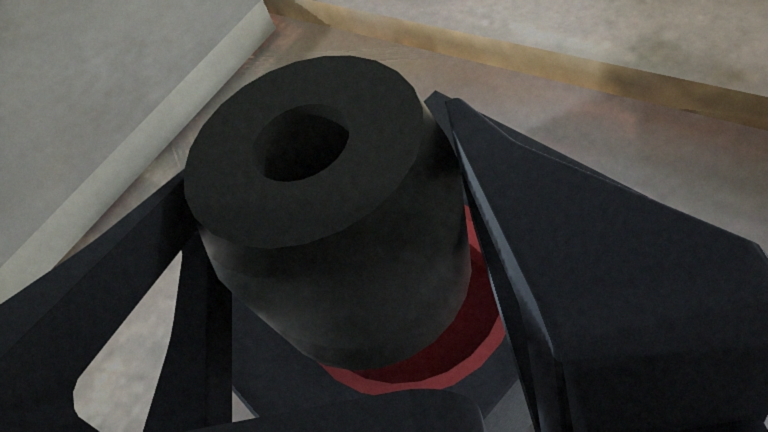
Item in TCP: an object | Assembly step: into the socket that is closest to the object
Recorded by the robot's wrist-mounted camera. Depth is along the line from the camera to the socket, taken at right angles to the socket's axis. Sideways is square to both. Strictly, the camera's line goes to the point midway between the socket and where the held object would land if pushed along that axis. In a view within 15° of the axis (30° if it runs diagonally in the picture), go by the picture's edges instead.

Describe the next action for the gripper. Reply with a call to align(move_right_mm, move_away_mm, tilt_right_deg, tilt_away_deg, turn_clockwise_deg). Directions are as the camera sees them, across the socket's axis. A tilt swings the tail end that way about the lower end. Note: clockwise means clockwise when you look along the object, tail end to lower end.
align(6.1, 3.3, -1, -1, 0)
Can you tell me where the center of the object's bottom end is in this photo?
[369, 271]
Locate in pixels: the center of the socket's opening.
[404, 286]
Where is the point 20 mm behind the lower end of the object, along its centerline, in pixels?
[344, 224]
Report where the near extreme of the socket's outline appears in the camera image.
[448, 370]
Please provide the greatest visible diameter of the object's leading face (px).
207
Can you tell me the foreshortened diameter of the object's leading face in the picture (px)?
172
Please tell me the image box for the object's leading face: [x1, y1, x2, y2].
[272, 189, 472, 371]
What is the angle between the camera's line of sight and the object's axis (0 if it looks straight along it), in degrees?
34.0
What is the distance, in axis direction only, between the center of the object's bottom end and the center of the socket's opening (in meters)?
0.019
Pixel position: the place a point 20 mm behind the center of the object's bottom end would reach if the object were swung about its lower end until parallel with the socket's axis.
[343, 225]
